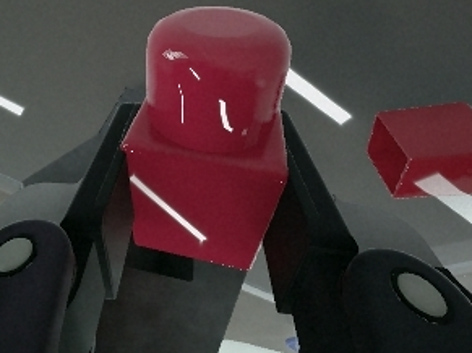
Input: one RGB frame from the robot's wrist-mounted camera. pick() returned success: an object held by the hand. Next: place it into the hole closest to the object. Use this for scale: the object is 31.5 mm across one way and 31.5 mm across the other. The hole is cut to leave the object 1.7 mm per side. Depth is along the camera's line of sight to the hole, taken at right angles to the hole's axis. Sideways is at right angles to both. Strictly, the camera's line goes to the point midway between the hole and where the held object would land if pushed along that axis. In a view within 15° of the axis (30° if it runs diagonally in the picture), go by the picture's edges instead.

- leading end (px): (198,206)
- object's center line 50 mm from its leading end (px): (215,57)
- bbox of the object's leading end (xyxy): [132, 159, 251, 272]
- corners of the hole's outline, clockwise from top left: (115,164), (194,190), (193,282), (89,258)
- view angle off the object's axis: 33°
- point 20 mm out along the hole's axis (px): (174,191)
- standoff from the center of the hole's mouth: 22.3 mm
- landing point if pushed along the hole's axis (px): (169,234)
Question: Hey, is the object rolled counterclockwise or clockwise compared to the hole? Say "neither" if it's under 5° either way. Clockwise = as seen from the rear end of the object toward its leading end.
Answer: clockwise
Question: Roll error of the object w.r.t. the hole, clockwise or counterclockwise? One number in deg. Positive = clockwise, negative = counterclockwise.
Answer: 10
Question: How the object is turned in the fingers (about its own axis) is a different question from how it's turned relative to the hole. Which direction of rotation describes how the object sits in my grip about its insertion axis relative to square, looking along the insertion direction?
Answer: Clockwise
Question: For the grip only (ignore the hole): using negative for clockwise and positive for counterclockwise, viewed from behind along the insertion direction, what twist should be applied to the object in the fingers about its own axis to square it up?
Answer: 8°
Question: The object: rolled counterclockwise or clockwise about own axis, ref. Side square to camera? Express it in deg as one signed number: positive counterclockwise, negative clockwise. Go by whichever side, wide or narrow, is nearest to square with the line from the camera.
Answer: -3
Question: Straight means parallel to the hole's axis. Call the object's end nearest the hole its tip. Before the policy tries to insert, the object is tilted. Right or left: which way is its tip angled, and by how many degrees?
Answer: Right, 22 degrees
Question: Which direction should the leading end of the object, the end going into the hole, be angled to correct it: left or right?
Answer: left
